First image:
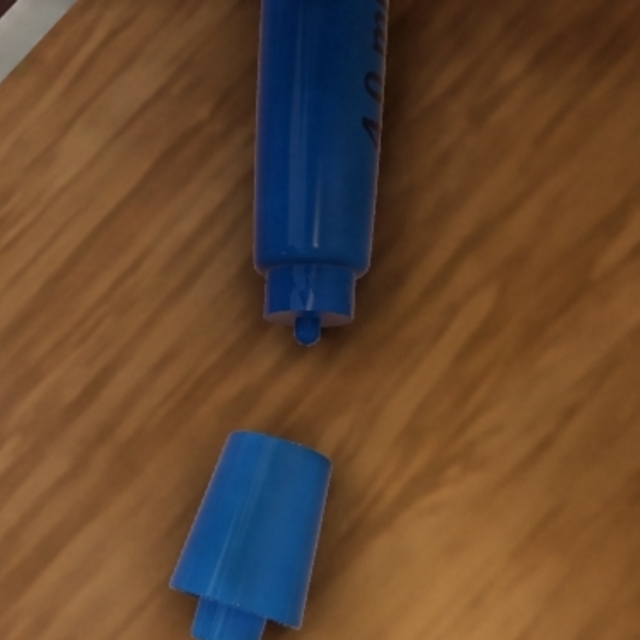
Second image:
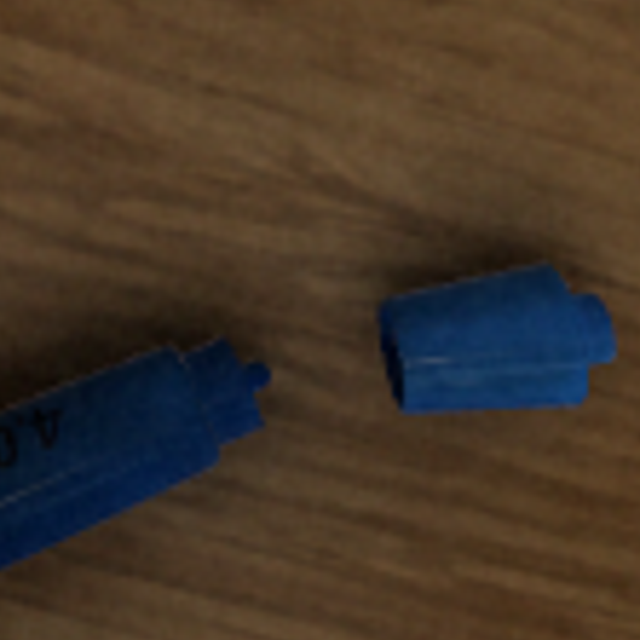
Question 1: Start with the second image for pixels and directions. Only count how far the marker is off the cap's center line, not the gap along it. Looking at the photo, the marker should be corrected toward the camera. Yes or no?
Yes
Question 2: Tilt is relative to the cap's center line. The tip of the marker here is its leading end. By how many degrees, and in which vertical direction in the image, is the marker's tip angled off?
15° up
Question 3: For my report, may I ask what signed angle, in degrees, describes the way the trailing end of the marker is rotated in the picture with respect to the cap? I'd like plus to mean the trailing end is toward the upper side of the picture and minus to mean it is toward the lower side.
-15°
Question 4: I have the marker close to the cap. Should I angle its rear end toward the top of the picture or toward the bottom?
Top
